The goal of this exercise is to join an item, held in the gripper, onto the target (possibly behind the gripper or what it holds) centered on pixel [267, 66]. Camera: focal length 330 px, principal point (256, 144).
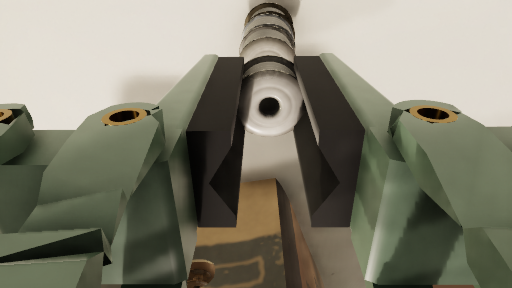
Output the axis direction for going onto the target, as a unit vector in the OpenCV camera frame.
[0.01, -0.66, 0.75]
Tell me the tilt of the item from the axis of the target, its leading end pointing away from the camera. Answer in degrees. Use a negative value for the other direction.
4
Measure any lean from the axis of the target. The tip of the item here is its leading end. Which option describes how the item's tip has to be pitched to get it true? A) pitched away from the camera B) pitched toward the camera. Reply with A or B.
B
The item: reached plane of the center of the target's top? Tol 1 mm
no
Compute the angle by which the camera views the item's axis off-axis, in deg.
27°
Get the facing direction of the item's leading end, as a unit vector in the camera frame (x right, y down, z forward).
[0.01, -0.60, 0.80]
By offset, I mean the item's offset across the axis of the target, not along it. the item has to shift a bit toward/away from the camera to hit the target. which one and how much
away, 4.2 mm
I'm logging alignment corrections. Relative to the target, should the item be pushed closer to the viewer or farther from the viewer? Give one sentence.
It should be pushed farther from the viewer.
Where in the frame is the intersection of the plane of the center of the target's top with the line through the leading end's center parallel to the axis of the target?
(267, 56)
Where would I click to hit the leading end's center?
(268, 87)
